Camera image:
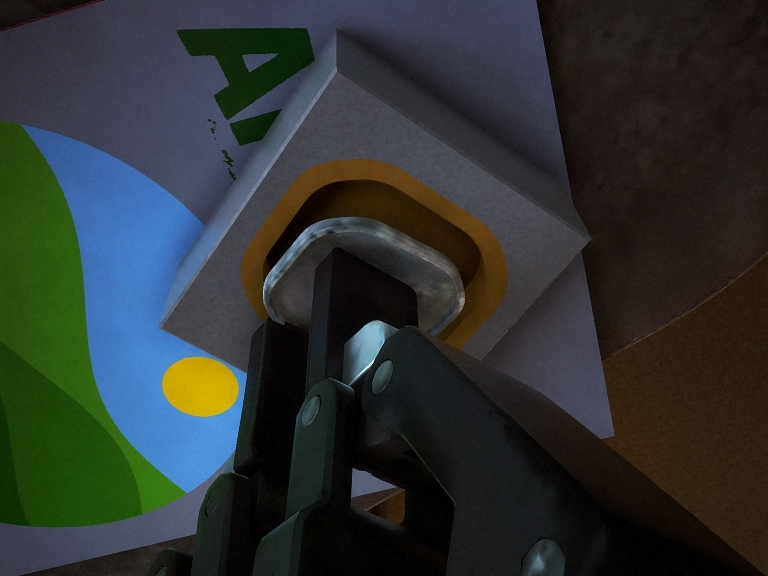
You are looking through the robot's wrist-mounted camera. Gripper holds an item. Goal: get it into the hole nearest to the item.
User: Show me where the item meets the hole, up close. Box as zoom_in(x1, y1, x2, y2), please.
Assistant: zoom_in(130, 60, 550, 480)
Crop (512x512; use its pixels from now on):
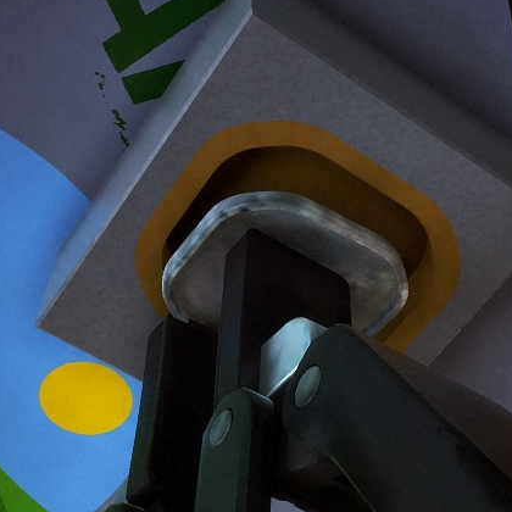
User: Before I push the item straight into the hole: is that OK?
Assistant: No. Tilt the item's tail end 12.7° nearer to the camera, pivoting on its leading end. Move the item 2.5 mm to the right. Then push it straight in.
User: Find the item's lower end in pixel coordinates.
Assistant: [285, 279]
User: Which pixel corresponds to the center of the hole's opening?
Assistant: [299, 266]
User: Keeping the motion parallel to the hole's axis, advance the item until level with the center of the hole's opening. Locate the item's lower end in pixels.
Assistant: [285, 267]
